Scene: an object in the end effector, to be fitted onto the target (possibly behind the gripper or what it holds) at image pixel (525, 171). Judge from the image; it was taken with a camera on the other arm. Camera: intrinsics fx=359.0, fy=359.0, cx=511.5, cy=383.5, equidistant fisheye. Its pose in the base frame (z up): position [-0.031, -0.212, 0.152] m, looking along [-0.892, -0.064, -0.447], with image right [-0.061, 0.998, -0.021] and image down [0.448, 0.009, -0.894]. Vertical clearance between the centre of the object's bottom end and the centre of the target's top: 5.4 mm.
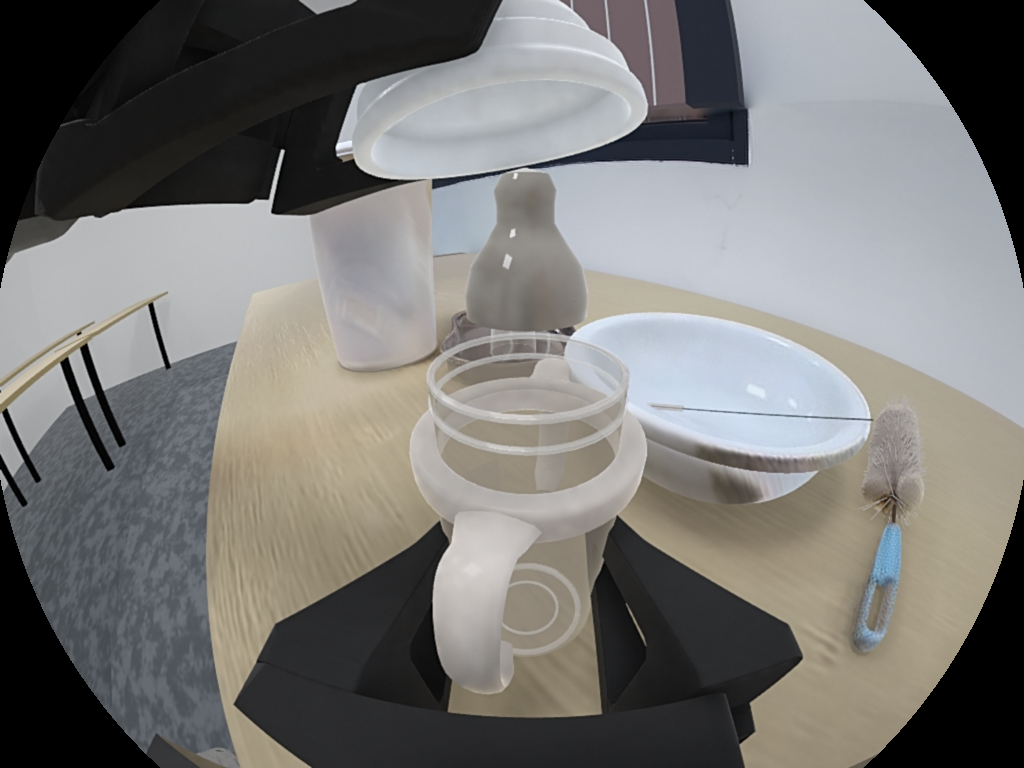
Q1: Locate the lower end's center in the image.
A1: x=502, y=139
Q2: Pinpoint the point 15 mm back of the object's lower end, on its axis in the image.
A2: x=487, y=71
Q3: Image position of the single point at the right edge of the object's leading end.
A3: x=640, y=126
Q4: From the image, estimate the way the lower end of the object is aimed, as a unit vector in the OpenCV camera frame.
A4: [0.18, 0.92, 0.36]
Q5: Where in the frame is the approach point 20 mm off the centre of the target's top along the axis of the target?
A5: x=522, y=79
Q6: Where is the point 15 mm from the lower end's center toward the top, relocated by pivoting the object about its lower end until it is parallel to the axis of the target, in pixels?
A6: x=501, y=67
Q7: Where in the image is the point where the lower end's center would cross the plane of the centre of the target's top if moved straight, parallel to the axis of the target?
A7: x=503, y=167
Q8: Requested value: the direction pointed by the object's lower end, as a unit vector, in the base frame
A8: [0.08, 0.17, -0.98]
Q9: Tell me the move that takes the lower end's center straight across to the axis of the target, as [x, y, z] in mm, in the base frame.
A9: [-5.9, 3.7, 0.0]
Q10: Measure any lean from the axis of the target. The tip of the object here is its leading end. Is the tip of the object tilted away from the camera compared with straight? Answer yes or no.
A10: no
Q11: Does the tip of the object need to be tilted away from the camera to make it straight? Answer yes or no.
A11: yes
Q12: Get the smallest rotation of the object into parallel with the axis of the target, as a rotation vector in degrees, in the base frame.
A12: [-10, 5, 0]
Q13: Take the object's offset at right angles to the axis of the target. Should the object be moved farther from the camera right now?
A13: Yes
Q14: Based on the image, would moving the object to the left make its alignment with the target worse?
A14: Yes
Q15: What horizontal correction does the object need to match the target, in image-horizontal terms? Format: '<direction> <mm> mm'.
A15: right 4.0 mm
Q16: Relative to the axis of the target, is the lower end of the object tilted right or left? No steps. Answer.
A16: right
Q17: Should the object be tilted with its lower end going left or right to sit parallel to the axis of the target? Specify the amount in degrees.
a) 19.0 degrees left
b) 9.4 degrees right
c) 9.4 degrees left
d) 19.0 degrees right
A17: c
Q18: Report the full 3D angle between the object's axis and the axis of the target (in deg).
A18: 10.7
